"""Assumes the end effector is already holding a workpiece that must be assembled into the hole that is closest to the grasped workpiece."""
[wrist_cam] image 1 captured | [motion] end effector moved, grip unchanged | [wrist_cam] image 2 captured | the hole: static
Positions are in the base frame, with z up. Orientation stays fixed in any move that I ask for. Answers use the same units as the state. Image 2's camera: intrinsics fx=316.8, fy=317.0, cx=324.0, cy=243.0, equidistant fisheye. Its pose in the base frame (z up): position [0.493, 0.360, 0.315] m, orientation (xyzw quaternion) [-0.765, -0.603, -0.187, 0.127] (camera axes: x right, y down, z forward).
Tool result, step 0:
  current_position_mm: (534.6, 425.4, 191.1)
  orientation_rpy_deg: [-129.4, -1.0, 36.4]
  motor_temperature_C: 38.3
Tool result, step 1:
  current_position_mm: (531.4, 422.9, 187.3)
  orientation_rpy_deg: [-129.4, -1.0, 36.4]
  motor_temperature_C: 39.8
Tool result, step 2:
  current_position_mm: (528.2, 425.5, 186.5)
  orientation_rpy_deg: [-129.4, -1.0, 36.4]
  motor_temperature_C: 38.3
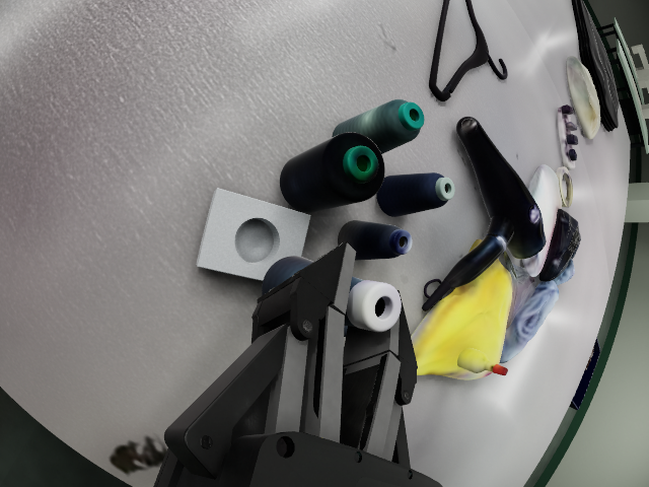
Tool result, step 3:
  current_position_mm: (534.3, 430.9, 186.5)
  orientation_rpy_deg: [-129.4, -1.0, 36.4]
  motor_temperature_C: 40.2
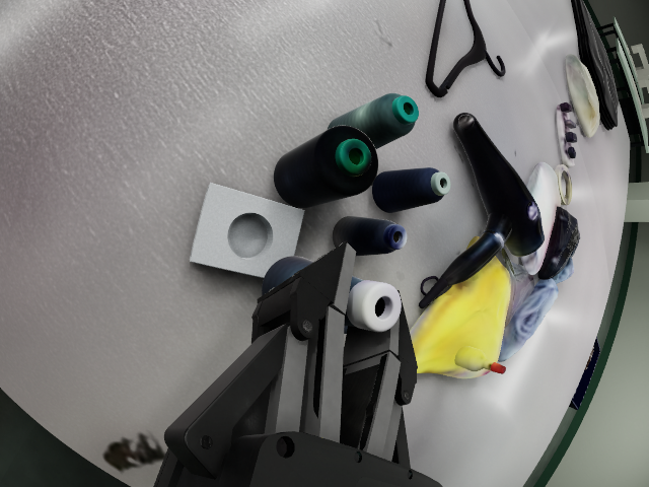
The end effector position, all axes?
(534.3, 430.9, 186.5)
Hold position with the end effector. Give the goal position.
(534.3, 430.9, 186.5)
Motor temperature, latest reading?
40.2 C
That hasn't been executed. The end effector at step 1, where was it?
(531.4, 422.9, 187.3)
